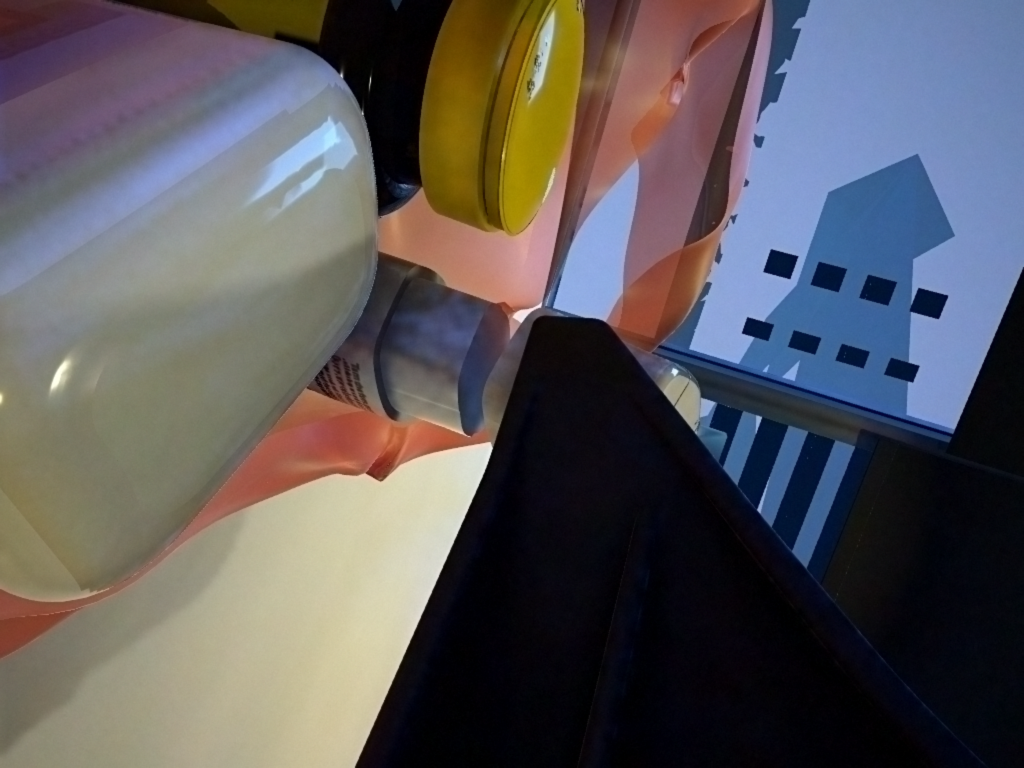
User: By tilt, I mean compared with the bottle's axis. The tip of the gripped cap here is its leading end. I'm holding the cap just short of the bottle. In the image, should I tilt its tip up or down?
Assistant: Down
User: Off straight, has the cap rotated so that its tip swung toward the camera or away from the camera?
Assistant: Away from the camera
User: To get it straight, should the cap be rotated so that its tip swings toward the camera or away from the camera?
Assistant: Toward the camera
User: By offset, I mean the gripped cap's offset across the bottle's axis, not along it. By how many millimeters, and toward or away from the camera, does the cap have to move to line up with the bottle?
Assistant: 2.0 mm away from the camera.
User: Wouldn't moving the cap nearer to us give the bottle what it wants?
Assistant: No
